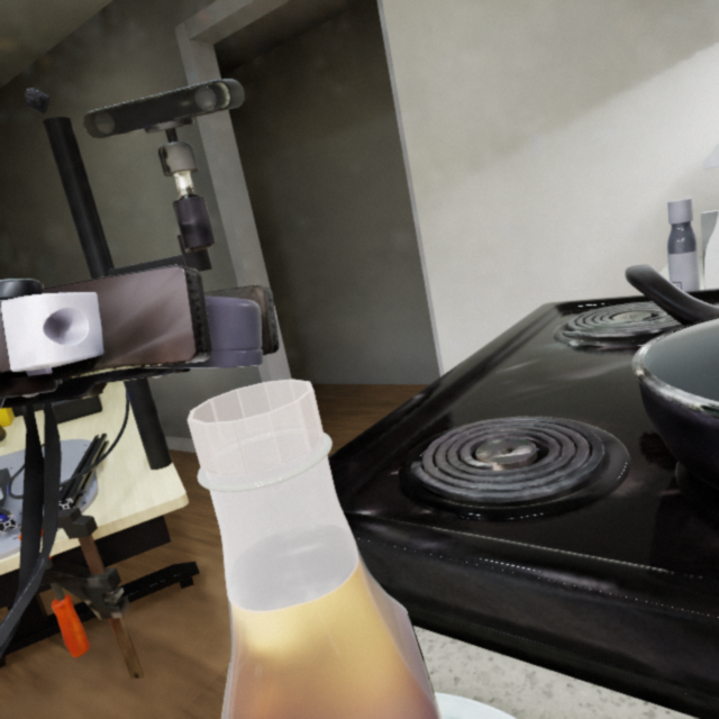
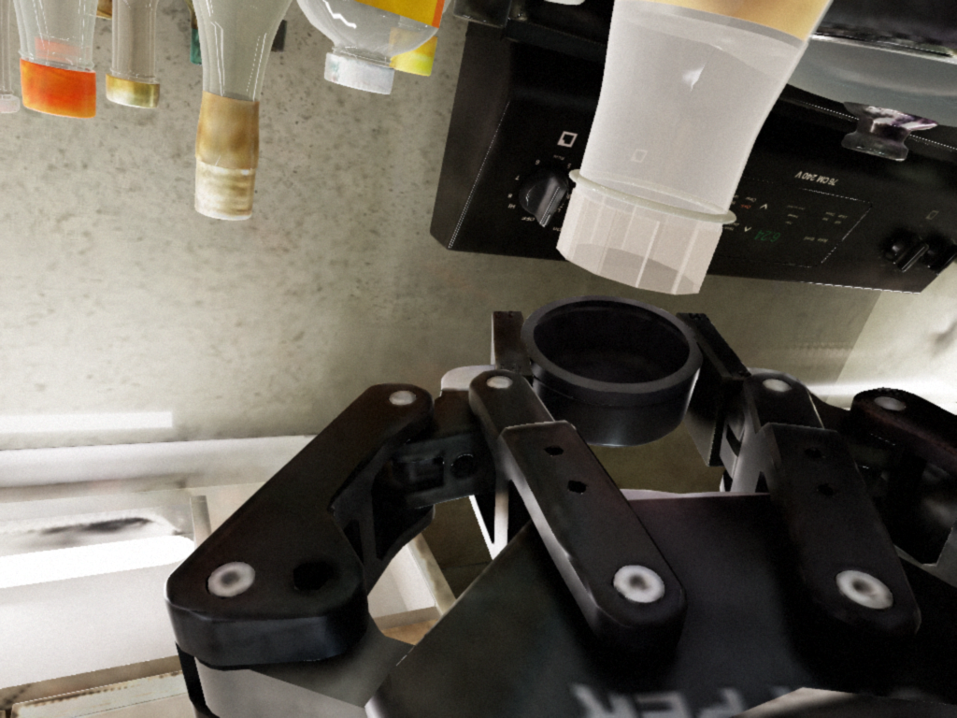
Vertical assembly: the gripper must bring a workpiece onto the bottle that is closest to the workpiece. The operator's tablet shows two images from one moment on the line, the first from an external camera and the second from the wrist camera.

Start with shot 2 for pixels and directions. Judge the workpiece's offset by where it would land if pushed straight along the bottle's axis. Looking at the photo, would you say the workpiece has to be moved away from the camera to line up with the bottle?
Yes
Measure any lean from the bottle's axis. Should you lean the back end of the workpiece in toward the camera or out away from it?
toward
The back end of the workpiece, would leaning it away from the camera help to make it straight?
No
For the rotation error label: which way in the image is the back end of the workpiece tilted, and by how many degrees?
Right, 9°
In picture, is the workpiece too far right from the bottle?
Yes
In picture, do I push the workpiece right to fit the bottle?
No
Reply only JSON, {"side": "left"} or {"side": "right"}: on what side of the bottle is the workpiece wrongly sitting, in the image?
{"side": "right"}
